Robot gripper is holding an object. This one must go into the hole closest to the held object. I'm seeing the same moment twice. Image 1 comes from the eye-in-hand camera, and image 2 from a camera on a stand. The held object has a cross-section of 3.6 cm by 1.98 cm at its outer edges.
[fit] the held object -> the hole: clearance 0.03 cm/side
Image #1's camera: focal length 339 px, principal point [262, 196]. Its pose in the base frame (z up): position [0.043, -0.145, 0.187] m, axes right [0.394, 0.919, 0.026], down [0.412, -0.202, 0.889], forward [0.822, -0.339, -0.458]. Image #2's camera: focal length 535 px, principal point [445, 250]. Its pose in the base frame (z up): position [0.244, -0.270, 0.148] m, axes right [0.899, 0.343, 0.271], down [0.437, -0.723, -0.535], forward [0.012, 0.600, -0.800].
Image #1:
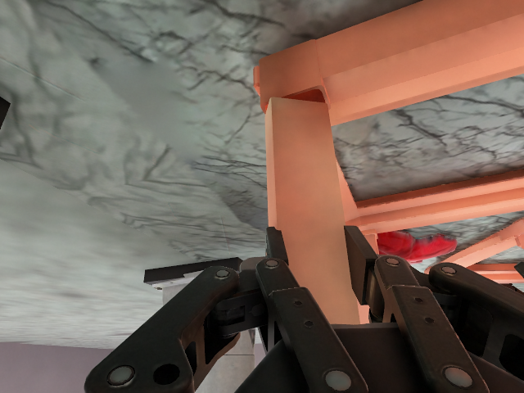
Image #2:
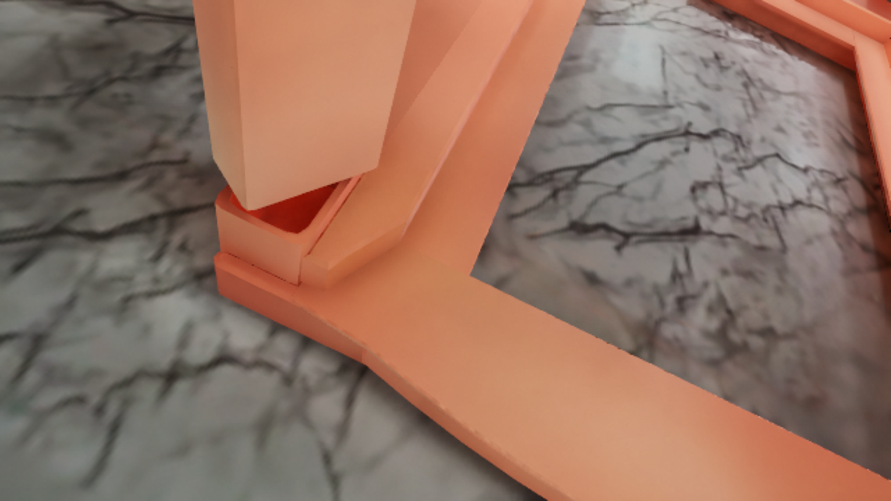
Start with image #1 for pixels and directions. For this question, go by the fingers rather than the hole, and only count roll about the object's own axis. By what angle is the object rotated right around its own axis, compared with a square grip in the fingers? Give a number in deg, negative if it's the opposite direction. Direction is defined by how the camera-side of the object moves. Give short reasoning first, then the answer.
Across its leading end, its midline runs from [267, 108] to [323, 114]
Square in the fingers, that would run from [266, 111] to [324, 111]
So it's rolled about 8° right
Final answer: 8

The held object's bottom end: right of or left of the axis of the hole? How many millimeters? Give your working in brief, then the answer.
Leading end at [295, 111], hole at [295, 106]
Gap along the axis ≈ 4.0 mm
Pushed straight in, it lands at [295, 106]
Its miss has a component of 0.6 px left
Scale that way ≈ 1.6 px/mm
Offset = 0.6 / 1.6 = 0.4 mm
Final answer: 0.4 mm left

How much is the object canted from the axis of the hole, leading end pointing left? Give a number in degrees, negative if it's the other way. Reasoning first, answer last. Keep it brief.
Leading end at [295, 111]
50 mm back along its center line: [301, 180]
If it were straight, that would be at [301, 181]
The difference has a component of 0.2 px left
At about 1.82 px/mm, that's 0.2 / 1.82 = 0.1 mm
Its back end leans asin(0.1 / 50) = 0° that way
Final answer: 0

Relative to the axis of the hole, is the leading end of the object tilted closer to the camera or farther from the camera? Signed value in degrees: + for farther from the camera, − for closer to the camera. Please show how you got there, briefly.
If it were straight, the object would be seen about 49° from end-on
It's seen about 48° from end-on
Its back end leans 49 - 48 = 1° closer to the camera, so its leading end points farther from the camera
Final answer: 1

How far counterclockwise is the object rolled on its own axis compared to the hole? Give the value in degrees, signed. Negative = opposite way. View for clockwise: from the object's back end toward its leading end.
-33
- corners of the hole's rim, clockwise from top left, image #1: [262, 105], [320, 86], [328, 108], [274, 124]
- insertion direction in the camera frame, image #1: [-0.03, -0.89, 0.46]
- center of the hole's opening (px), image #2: [300, 171]
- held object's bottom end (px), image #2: [298, 160]
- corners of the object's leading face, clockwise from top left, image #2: [209, 152], [342, 116], [380, 167], [246, 212]
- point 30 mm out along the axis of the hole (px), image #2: [308, 78]
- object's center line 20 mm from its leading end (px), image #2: [302, 98]
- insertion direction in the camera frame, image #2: [-0.27, 0.54, 0.80]
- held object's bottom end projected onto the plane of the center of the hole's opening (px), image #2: [297, 170]
